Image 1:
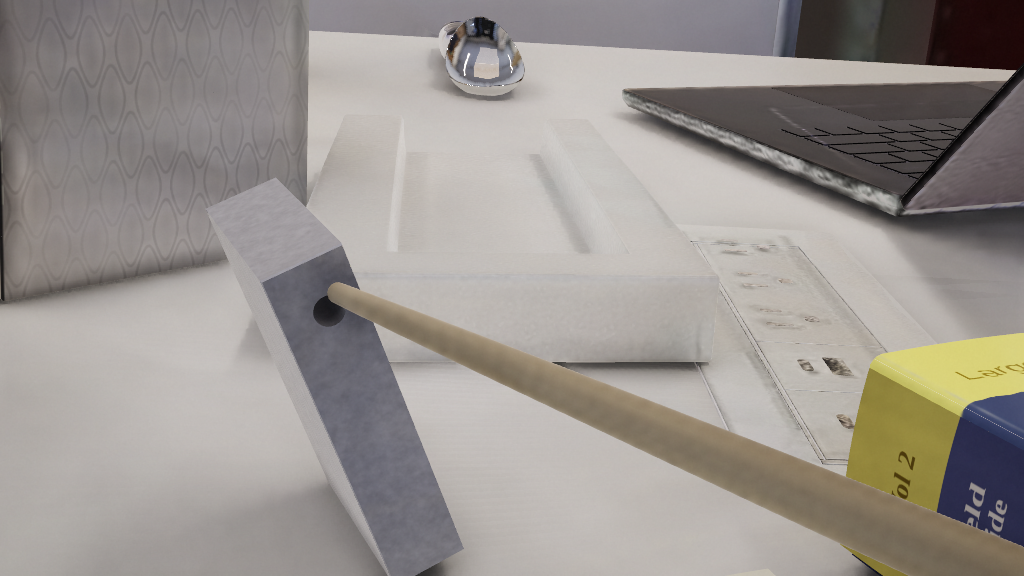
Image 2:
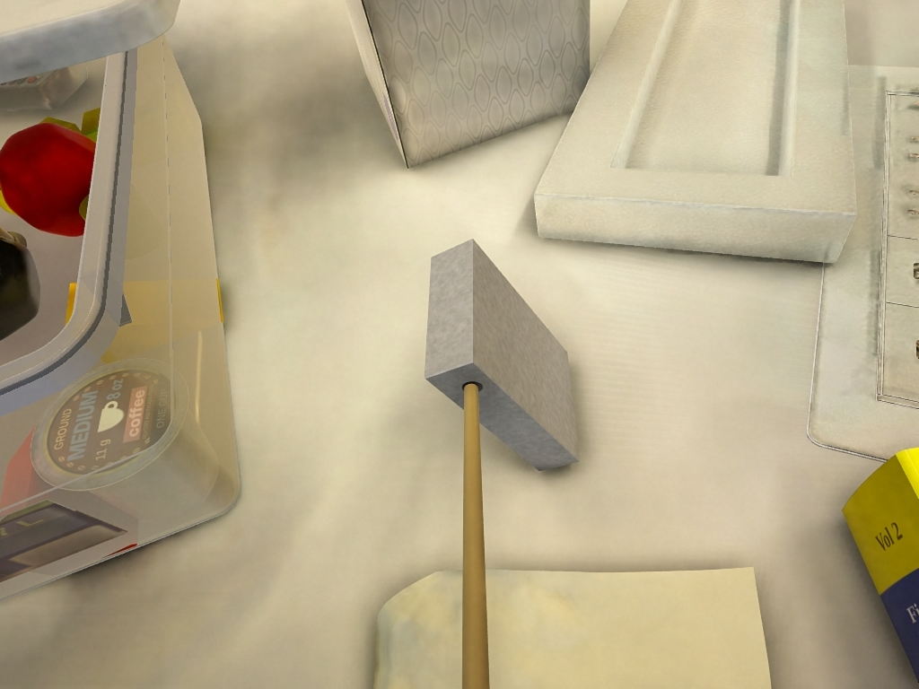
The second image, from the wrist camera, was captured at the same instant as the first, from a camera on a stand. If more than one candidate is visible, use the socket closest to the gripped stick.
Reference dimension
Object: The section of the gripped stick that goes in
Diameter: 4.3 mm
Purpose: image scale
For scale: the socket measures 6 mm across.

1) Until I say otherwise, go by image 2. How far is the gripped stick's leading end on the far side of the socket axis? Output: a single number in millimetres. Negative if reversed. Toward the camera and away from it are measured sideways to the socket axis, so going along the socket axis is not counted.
-4.4
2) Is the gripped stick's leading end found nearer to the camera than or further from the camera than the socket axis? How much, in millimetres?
Nearer, 4.4 mm
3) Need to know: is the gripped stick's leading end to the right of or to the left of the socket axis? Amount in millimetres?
Left, 0.3 mm
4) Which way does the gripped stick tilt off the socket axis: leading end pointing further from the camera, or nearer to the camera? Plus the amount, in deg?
Further, 11°
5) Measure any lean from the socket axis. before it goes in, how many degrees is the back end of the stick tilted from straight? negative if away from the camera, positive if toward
+11°
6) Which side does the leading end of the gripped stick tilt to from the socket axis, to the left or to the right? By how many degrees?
Left, 1°
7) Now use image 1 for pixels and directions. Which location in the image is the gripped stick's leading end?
(337, 292)
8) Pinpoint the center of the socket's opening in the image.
(329, 310)
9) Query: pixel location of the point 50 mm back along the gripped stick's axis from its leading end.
(455, 343)
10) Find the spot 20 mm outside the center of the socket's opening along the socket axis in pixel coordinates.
(364, 352)
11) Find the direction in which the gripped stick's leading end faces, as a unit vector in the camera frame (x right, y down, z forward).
[-0.45, -0.14, 0.88]
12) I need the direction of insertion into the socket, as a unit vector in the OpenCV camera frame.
[-0.41, -0.32, 0.85]
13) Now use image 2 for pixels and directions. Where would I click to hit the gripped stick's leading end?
(471, 387)
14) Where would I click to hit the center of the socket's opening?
(472, 387)
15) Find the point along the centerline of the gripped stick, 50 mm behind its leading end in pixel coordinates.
(473, 563)
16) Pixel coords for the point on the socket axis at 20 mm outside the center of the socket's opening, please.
(472, 452)
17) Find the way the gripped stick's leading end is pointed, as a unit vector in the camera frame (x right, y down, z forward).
[0.00, -0.68, 0.73]
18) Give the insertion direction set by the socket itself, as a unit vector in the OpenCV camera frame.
[0.01, -0.81, 0.59]
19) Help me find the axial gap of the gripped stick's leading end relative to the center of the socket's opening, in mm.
3.0 mm
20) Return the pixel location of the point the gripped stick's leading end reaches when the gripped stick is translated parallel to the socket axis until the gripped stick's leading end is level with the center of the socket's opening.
(471, 378)
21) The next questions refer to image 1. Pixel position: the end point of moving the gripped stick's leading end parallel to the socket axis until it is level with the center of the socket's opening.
(332, 287)
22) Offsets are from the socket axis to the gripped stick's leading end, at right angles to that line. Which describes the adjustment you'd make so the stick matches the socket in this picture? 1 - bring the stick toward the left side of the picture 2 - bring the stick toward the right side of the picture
1
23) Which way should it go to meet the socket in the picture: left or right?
Left
